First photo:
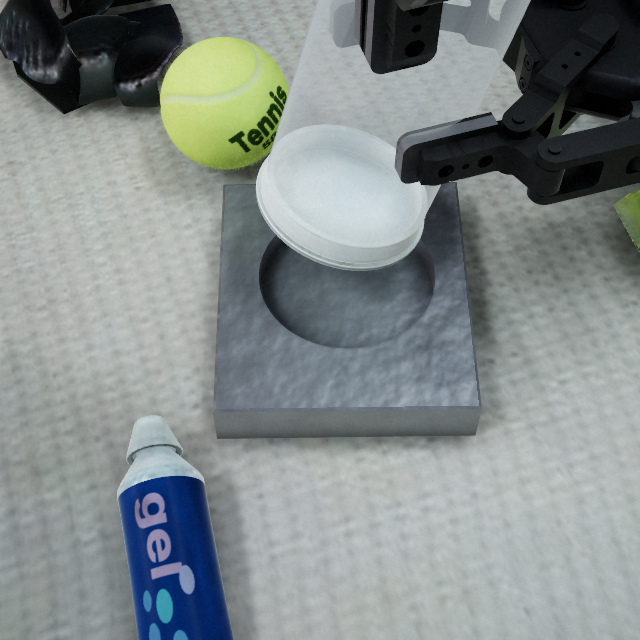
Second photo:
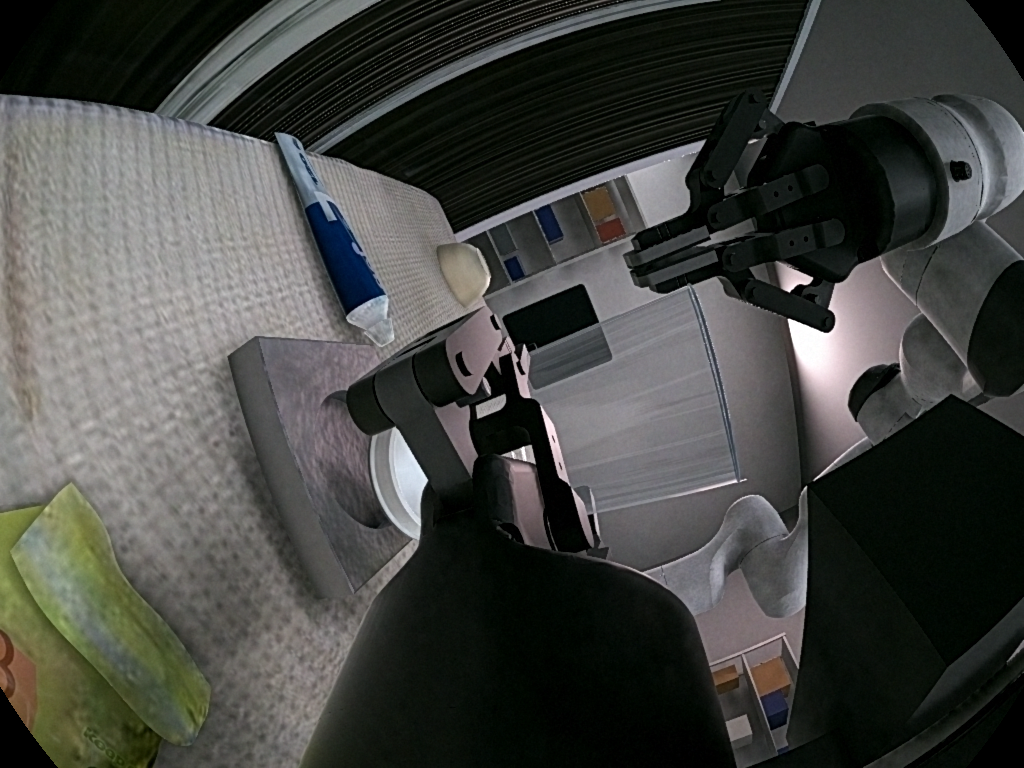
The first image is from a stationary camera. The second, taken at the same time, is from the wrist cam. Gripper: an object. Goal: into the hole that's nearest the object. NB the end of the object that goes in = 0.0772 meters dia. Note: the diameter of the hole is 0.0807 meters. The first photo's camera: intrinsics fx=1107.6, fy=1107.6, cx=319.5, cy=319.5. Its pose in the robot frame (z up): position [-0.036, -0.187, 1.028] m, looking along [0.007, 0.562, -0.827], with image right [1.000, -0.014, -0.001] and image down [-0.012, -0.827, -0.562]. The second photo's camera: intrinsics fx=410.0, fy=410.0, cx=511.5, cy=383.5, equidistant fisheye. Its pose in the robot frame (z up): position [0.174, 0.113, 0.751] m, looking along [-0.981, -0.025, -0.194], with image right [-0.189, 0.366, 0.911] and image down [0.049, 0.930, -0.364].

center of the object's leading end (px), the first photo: (340,203)
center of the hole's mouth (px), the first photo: (347,274)
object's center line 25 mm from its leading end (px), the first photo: (356,164)
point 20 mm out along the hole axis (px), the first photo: (347,247)
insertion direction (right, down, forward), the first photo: [0.00, 0.56, 0.83]
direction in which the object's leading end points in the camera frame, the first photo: [-0.26, 0.60, 0.76]
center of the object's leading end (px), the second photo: (422,469)
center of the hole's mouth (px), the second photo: (365,458)
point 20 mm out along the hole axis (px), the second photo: (393,447)
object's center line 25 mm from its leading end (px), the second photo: (459,461)
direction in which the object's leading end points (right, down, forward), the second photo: [-0.85, 0.28, 0.45]
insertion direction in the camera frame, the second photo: [-0.91, 0.36, 0.19]
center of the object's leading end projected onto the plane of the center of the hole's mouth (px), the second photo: (379,484)
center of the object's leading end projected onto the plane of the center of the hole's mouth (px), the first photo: (339,245)
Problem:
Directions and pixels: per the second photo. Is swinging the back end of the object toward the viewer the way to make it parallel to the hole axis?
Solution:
no
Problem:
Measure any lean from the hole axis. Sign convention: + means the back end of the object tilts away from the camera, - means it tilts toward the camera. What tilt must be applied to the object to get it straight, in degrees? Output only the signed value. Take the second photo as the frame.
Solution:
+15.3
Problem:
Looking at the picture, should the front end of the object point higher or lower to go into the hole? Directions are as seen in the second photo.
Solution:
lower
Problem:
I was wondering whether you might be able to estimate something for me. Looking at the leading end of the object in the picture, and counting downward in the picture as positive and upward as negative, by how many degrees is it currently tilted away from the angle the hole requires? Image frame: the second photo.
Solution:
-4.4°
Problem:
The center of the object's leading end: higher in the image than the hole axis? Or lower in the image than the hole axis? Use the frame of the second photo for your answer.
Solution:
lower
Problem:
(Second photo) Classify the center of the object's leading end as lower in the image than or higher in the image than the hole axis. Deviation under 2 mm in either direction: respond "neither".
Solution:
lower
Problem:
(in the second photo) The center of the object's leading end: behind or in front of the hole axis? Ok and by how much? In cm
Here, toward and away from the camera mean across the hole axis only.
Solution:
0.4 cm behind
